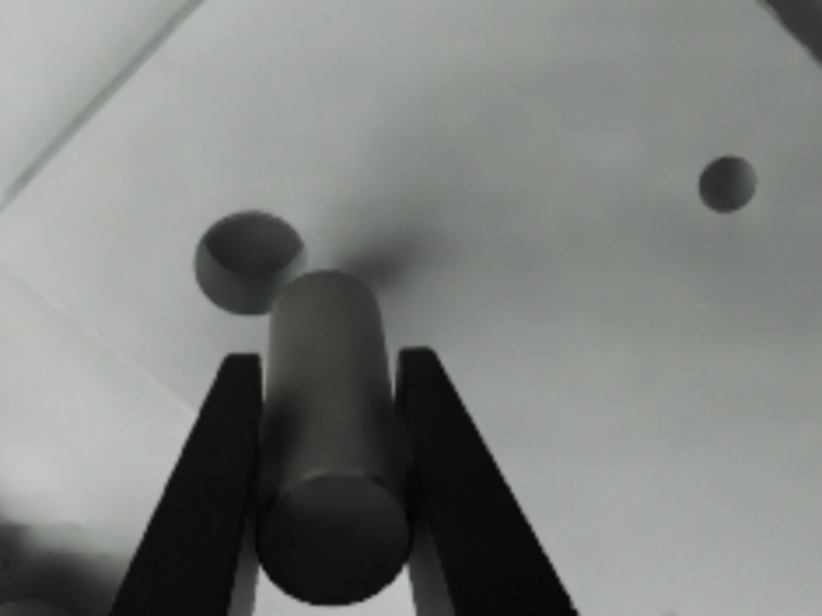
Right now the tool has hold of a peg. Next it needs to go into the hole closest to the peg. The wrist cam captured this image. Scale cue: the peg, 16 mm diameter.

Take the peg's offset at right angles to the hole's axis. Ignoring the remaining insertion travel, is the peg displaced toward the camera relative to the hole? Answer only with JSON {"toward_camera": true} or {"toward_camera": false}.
{"toward_camera": false}
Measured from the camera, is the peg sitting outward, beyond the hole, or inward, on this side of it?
Outward
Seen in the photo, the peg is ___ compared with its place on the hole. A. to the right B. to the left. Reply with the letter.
A
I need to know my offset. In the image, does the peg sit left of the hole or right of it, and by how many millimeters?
Right of it, 11 mm
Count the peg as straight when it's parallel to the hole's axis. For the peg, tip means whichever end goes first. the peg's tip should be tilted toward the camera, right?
yes
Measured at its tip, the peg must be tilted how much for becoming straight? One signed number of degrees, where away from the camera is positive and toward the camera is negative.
-2°
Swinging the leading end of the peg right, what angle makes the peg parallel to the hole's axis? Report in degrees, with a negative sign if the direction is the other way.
-1
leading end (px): (325, 320)
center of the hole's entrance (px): (251, 264)
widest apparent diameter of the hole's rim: 113 px
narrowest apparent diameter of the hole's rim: 103 px
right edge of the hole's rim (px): (308, 264)
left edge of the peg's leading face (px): (269, 321)
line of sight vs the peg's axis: 26 degrees
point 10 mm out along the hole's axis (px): (249, 295)
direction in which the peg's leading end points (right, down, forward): [-0.07, -0.21, 0.98]
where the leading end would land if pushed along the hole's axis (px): (323, 293)
